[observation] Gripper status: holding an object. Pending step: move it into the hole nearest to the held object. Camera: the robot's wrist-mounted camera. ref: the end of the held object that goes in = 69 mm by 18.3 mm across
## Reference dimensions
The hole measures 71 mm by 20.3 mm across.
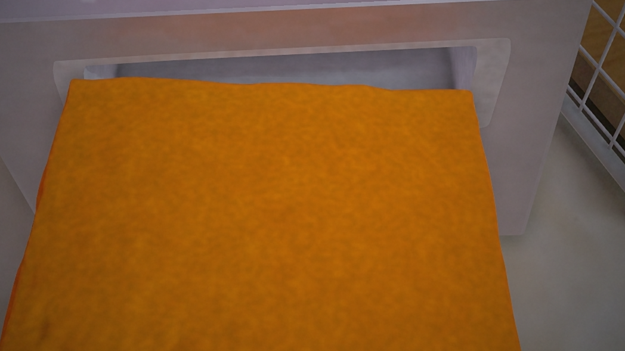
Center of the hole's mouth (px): (276, 94)
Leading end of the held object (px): (265, 114)
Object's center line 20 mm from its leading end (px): (260, 209)
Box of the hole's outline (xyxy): [73, 45, 477, 136]
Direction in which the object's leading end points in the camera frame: [0.02, -0.77, 0.64]
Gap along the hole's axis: 7.8 mm
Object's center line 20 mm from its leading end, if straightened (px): (260, 209)
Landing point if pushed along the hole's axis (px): (267, 82)
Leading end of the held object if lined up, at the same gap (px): (275, 126)

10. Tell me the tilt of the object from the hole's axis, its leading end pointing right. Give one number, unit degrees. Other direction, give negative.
0

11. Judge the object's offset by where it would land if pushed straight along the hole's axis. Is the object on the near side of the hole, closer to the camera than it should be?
Yes

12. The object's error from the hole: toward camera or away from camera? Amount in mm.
Toward camera, 3.1 mm.

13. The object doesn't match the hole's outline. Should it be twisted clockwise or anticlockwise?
anticlockwise

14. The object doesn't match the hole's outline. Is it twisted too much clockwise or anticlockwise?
clockwise
